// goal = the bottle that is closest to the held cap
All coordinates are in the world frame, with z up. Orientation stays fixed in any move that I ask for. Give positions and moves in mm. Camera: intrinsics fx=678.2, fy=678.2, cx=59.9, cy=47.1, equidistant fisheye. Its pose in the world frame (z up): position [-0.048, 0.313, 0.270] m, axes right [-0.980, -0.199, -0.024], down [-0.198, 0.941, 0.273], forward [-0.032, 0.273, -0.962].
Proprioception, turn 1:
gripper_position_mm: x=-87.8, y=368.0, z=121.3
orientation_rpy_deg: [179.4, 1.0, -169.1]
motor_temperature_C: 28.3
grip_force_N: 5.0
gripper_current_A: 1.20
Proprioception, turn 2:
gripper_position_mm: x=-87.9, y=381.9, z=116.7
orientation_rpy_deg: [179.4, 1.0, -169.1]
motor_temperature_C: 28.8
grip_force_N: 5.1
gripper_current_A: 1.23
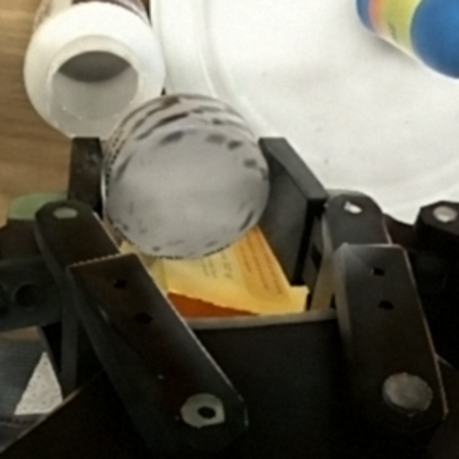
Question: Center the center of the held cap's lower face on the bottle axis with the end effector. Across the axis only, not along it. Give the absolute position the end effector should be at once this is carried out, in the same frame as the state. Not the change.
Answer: x=-67.8, y=382.4, z=116.7

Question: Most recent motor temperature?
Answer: 28.8 C

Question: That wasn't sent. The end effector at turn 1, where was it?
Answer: x=-87.8, y=368.0, z=121.3

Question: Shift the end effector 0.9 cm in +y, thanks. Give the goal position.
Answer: x=-87.9, y=390.9, z=116.7
